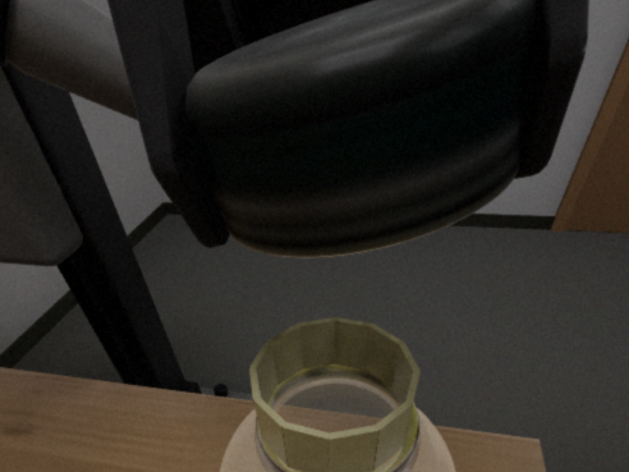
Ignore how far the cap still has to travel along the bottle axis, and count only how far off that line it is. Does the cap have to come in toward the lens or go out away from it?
in
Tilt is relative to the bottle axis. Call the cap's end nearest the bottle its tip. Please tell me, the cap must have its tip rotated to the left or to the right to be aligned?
To the left.
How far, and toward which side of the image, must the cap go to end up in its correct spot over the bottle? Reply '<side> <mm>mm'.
left 4.1mm
